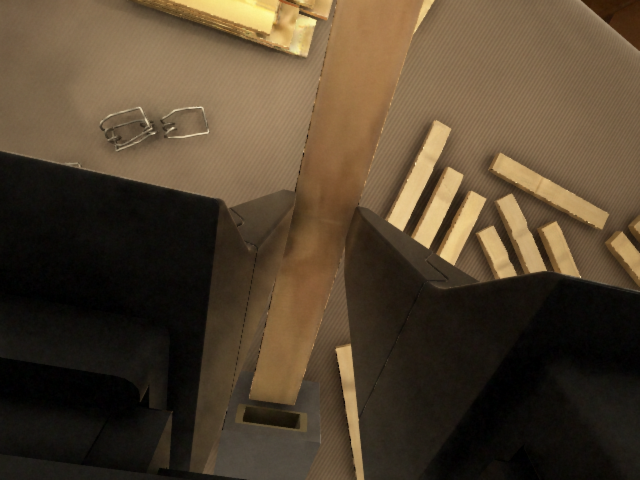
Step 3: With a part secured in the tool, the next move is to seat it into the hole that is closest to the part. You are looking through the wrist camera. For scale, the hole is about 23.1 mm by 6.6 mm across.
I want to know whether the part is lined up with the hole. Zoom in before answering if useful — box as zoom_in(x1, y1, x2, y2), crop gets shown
zoom_in(170, 260, 370, 460)
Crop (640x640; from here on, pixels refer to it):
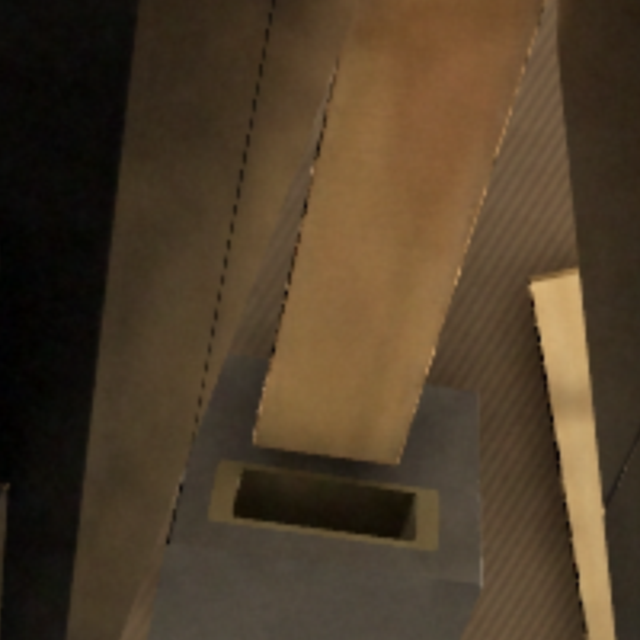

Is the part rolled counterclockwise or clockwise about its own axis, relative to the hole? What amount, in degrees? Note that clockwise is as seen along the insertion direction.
0°

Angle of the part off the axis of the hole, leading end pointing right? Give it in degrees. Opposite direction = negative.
1

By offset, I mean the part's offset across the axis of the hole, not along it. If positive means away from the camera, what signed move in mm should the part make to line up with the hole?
-5.5 mm

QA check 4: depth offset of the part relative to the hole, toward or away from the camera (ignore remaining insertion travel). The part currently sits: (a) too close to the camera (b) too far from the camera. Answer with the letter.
b

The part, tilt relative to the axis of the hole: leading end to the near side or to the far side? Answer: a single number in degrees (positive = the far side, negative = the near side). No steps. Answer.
-1

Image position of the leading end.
(326, 446)

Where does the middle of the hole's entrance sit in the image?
(327, 504)

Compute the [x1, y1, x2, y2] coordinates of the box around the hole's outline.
[231, 467, 417, 542]

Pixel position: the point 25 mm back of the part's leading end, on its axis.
(363, 311)

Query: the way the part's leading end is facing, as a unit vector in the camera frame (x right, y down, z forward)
[-0.24, 0.85, 0.46]

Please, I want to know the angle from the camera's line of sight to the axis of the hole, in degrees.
34°

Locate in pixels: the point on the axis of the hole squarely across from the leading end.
(332, 489)

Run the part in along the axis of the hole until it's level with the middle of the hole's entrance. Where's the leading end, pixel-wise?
(322, 461)
